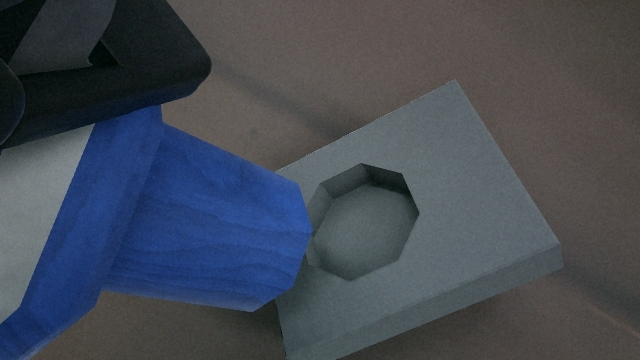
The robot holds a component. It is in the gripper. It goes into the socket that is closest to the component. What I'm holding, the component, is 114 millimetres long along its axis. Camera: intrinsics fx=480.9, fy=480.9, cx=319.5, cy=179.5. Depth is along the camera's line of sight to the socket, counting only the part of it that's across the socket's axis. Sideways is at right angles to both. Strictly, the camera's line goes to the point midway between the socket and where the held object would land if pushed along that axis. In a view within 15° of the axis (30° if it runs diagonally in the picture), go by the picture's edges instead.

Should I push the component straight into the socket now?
No. Tilt the component's back end 15° up in the image and 4° closer to the camera, pivoting on its leading end. Move the component 2.21 cm up in the image and 0.56 cm closer to the camera. Then guide it straight in.
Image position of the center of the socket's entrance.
(355, 218)
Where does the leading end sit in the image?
(259, 240)
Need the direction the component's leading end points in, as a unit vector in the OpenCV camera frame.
[0.62, 0.30, 0.72]
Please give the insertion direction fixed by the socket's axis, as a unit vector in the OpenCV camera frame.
[0.43, 0.48, 0.77]
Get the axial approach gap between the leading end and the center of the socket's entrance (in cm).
1.84
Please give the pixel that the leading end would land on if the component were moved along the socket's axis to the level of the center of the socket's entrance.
(292, 264)
